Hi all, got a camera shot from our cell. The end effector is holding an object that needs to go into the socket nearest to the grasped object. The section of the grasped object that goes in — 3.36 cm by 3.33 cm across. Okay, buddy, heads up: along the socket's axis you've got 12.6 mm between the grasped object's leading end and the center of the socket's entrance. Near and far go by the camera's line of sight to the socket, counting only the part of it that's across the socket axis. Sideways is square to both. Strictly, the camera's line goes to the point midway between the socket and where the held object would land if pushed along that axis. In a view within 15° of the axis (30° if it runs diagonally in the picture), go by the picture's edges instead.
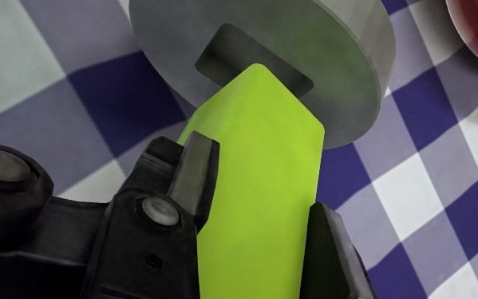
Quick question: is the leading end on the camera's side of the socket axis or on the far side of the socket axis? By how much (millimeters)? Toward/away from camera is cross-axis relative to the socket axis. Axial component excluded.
1.6 mm to the far side
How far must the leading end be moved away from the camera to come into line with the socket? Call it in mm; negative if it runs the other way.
-1.6
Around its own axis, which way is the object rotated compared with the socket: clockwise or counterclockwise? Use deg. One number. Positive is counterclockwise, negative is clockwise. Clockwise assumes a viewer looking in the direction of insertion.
-11
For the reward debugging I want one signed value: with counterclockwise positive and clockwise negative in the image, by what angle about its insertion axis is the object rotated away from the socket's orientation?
-11°
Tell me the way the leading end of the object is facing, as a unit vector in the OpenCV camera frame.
[0.13, -0.62, 0.77]
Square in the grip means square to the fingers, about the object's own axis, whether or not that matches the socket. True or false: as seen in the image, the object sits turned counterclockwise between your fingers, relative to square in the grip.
False
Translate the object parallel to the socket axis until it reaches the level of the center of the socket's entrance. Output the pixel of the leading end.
[274, 90]
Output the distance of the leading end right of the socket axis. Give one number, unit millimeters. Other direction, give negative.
9.4
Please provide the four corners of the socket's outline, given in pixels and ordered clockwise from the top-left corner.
[225, 18], [318, 84], [271, 119], [192, 67]
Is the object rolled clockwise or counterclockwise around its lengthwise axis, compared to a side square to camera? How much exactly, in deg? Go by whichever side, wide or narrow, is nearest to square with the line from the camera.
29° clockwise
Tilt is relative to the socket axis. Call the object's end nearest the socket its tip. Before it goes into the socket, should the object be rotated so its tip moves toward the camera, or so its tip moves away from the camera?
It should be rotated so its tip moves toward the camera.
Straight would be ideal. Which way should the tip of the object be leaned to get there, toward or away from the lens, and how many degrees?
Toward the lens, 25°
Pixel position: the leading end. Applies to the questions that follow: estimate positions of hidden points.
[260, 118]
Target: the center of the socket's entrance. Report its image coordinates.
[251, 75]
